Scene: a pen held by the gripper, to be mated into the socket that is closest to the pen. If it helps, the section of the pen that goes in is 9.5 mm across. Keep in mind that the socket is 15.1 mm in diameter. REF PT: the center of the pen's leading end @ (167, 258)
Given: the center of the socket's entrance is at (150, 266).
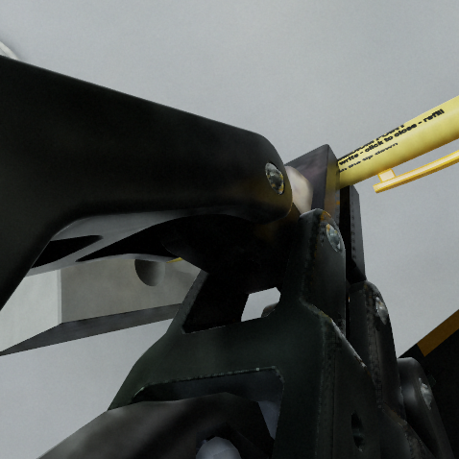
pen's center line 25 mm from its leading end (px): (217, 233)
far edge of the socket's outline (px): (163, 260)
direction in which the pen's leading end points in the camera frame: [-0.83, 0.46, 0.32]
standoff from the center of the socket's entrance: 4.8 mm
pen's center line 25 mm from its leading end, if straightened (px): (218, 233)
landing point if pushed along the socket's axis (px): (157, 262)

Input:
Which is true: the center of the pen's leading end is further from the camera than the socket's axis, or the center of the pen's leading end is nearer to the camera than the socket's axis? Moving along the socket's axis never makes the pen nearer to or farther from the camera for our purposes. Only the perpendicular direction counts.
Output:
further

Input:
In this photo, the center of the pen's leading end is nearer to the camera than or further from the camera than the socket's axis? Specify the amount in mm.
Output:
4.3 mm further

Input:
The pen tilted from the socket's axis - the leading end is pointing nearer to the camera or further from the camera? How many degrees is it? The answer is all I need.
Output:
1 degree further
